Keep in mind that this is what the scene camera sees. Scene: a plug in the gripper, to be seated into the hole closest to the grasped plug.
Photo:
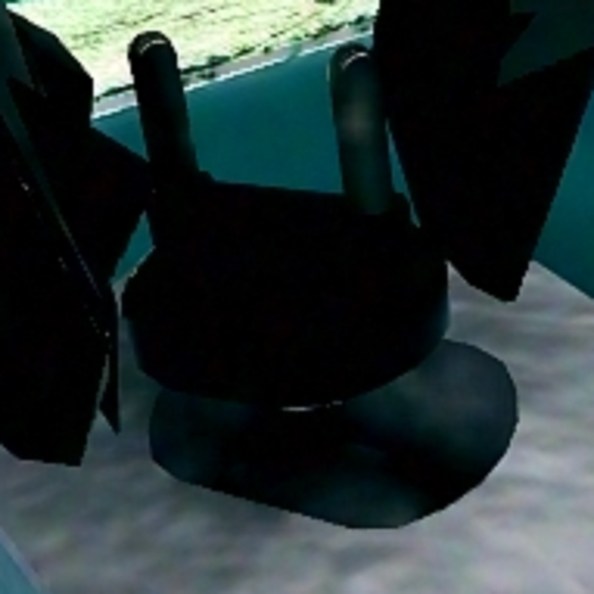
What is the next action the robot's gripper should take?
Tilt the plug's back end 3 degrees to the right and 6 degrees toward the viewer, pivoting on its leading end. Move the plug 3.2 mm to the right and 3.6 mm toward the viewer. Then push it straight in.
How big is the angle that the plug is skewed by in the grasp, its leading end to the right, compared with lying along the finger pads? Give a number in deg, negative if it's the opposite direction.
0
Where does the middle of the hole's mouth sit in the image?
(335,409)
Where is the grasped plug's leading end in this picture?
(294,334)
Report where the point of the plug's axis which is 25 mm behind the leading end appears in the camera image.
(251,73)
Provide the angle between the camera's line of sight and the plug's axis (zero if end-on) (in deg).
60 degrees
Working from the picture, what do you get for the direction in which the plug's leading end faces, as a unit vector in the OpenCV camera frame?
[0.07, 0.86, 0.50]
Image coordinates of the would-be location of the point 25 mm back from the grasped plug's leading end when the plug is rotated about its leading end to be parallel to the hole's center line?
(270,84)
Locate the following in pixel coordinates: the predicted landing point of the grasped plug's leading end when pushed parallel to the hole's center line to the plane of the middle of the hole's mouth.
(299,388)
